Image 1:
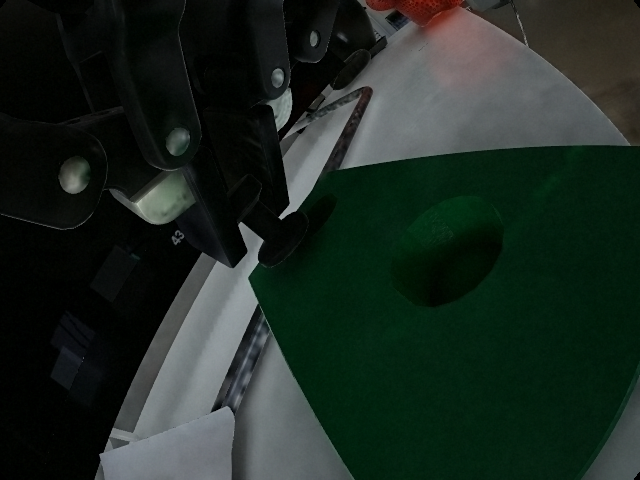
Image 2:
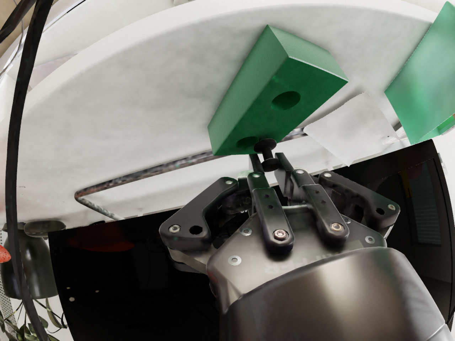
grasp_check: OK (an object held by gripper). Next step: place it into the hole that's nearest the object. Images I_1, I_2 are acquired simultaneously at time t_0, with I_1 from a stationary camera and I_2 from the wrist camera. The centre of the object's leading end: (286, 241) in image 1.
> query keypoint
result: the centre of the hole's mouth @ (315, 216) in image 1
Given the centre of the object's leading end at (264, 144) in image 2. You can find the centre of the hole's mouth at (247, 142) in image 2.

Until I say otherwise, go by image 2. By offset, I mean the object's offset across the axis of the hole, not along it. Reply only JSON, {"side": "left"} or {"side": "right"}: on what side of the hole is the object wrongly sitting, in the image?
{"side": "right"}

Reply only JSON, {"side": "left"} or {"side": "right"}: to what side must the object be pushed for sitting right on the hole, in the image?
{"side": "left"}
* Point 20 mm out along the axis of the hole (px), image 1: (268, 178)
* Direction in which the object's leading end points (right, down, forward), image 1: [0.67, 0.61, 0.43]

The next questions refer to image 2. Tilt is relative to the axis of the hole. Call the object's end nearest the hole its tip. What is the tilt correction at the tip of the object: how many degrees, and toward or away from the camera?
4.2° toward the camera

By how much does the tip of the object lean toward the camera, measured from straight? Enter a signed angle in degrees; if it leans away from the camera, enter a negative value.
-4.2°
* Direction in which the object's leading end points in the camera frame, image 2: [-0.18, -0.91, 0.37]
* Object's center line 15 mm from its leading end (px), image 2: (269, 160)
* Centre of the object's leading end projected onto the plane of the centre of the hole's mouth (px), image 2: (262, 139)
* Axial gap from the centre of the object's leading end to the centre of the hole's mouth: 4.9 mm
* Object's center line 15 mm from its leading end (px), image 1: (248, 209)
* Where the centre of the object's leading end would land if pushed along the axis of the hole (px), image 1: (298, 250)
